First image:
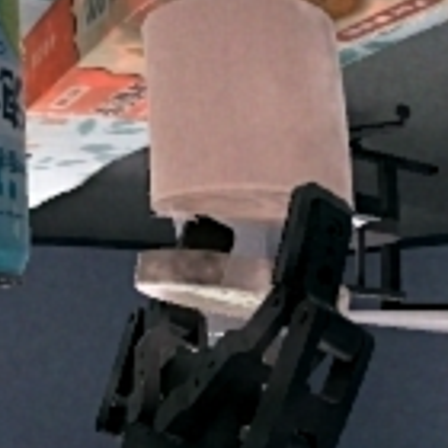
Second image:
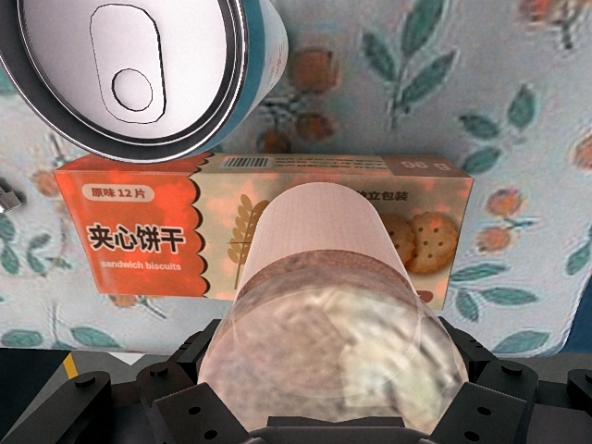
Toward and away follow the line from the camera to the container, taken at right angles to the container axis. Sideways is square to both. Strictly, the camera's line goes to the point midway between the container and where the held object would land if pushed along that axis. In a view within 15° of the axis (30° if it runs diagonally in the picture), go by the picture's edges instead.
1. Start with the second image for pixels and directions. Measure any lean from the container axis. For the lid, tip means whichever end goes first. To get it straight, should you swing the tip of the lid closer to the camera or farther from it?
closer
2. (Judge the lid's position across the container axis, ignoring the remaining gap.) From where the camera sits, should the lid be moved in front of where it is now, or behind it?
behind
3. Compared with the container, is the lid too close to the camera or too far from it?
Too close
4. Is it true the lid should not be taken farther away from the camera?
No
